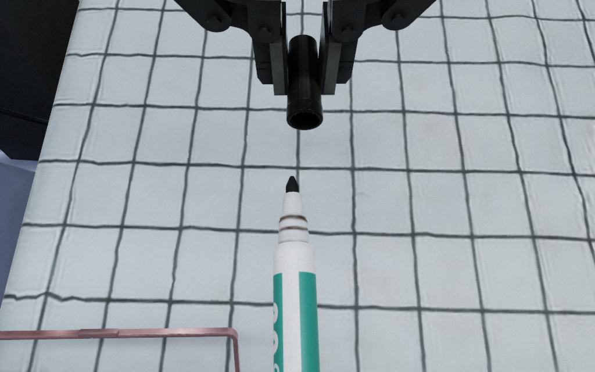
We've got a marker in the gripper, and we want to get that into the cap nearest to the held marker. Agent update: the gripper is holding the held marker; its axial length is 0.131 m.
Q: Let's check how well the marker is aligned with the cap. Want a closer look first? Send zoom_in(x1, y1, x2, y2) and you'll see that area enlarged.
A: zoom_in(200, 80, 370, 250)
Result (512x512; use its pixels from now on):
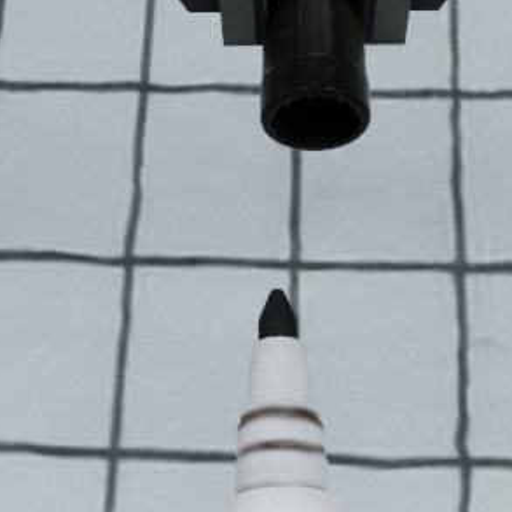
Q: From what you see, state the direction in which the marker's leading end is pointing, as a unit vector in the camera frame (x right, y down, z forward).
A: [-0.03, -0.93, 0.37]
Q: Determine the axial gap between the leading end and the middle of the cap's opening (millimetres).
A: 28.2 mm
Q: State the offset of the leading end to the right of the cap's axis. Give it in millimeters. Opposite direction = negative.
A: -5.9
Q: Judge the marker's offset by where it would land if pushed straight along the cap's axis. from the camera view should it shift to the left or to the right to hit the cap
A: to the right
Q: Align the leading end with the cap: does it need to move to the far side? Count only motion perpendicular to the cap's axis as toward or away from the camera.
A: yes
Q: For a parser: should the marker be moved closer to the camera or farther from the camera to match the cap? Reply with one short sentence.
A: It should be moved farther from the camera.
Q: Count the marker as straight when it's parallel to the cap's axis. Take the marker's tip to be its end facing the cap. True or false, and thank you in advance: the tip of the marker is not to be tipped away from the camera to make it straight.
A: False
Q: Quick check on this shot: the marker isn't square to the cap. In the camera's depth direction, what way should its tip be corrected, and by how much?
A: Away from the camera, 4°
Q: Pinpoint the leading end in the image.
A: [277, 289]
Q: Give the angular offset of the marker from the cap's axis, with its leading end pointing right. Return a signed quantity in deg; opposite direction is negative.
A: -1
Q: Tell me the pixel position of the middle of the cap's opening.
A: [315, 122]
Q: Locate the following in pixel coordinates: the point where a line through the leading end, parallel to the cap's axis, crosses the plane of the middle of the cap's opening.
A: [274, 115]
